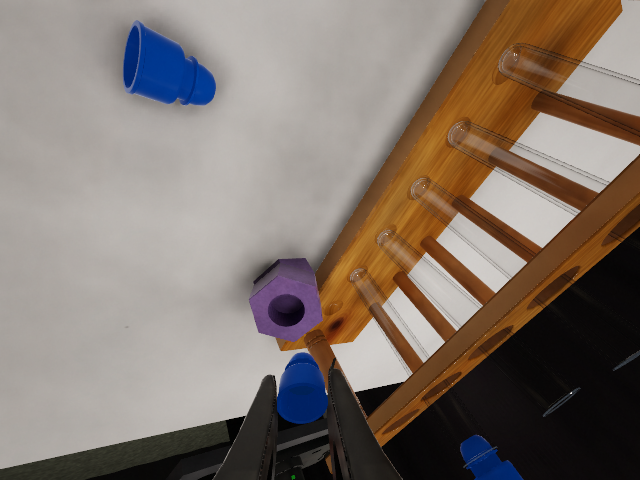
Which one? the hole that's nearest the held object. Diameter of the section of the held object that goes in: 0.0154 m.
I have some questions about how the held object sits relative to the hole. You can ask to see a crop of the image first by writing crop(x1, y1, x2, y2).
crop(210, 250, 380, 420)
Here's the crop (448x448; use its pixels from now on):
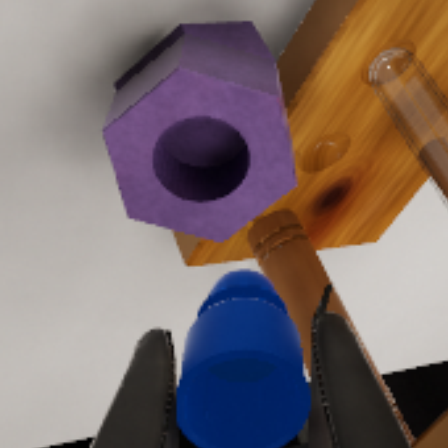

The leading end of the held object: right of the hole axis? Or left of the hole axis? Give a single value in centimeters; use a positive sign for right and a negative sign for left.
+0.8

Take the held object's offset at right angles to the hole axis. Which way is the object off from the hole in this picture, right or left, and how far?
Right, 8 mm

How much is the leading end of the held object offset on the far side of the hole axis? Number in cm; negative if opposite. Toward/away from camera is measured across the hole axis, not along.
+0.2

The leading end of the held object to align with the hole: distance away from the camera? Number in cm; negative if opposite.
-0.2

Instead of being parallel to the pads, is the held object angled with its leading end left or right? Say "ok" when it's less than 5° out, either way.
ok
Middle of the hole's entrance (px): x=201, y=159
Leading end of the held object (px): x=242, y=290
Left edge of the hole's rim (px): x=152, y=158
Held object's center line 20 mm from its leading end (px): x=242, y=405
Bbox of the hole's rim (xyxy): [152, 116, 249, 201]
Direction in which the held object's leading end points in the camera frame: [-0.06, -0.29, 0.96]
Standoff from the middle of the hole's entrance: 3.1 cm
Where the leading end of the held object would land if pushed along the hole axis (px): x=243, y=171
